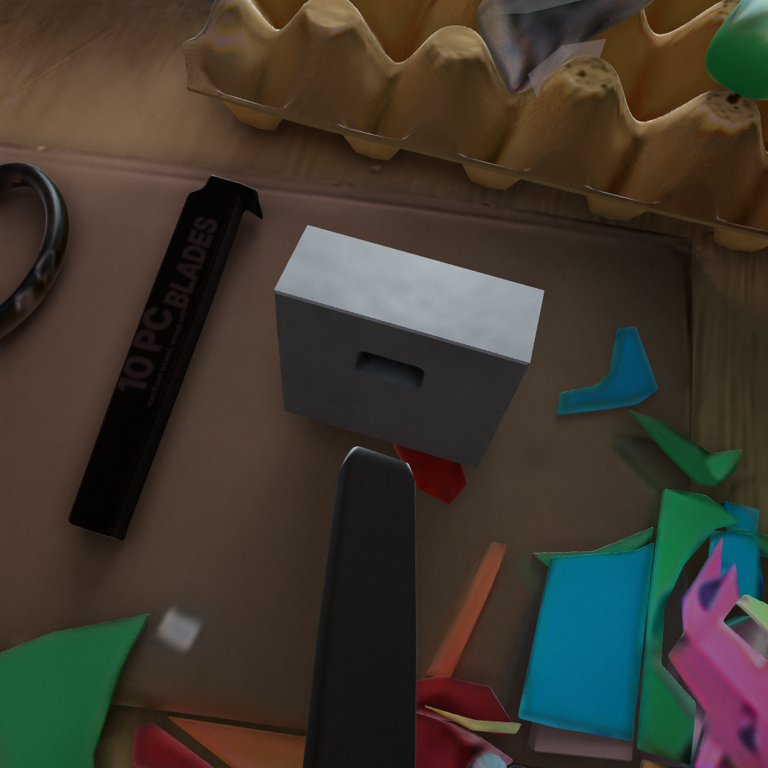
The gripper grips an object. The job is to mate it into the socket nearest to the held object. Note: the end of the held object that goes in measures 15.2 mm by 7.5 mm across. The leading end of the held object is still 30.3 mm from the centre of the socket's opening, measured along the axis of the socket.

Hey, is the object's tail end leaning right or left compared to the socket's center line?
Right

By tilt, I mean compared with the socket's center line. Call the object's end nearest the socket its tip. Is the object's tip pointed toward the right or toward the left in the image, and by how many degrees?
Toward the left, 11°

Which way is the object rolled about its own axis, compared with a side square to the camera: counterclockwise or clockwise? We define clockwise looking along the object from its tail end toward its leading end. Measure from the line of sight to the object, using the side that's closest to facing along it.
Clockwise

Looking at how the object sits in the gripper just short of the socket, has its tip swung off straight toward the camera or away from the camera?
Its tip has swung 15° away from the camera.

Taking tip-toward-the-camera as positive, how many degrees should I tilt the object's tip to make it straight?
15 degrees

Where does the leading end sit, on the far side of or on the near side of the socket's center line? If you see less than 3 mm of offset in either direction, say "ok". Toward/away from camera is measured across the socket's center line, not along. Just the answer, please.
Near side

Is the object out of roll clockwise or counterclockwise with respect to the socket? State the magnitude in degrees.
18 degrees clockwise

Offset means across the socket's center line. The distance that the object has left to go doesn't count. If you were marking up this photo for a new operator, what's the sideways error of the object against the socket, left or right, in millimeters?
Right, 4.1 mm

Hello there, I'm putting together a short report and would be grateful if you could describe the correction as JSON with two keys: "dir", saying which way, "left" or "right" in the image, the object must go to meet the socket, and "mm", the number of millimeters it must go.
{"dir": "left", "mm": 4.1}
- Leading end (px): (377, 463)
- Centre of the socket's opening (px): (389, 370)
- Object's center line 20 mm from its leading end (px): (372, 548)
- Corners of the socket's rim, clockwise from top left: (356, 349), (425, 369), (420, 390), (354, 371)
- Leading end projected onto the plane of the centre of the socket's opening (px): (414, 348)
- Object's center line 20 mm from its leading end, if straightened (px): (347, 555)
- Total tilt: 19 degrees
